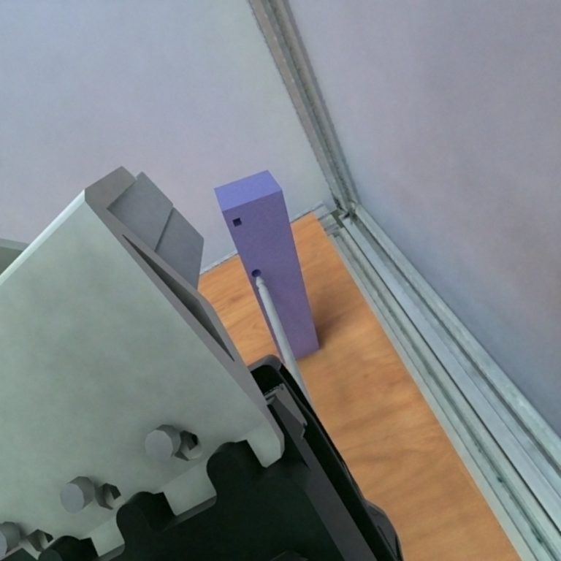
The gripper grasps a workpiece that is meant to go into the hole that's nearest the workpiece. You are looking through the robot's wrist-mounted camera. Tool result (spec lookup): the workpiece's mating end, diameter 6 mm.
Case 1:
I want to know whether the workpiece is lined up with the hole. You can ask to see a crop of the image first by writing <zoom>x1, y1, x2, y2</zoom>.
<zoom>200, 230, 300, 330</zoom>
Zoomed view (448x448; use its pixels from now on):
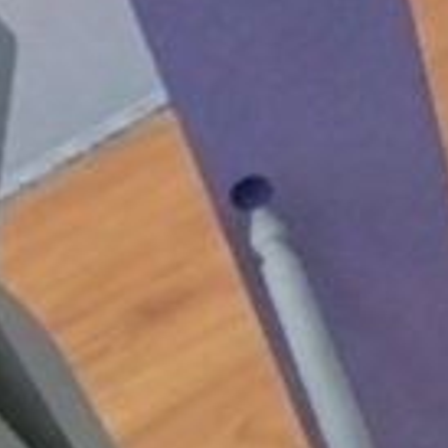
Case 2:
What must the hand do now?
Tilt the workpiece's back end 11 deg towards the camera, pivoting on its leading end. Then guide it straight in.
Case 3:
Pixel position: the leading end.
(259, 211)
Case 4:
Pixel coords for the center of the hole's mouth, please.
(251, 193)
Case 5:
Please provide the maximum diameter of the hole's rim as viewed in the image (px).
45 px
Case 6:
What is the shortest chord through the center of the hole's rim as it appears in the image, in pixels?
35 px
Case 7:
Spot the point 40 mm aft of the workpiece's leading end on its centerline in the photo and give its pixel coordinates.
(335, 409)
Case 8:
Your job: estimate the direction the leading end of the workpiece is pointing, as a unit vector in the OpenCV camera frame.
[-0.32, -0.74, 0.59]
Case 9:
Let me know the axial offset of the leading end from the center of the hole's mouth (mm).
4.9 mm
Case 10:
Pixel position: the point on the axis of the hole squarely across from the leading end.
(258, 211)
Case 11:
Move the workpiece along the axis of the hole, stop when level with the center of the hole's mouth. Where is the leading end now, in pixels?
(252, 193)
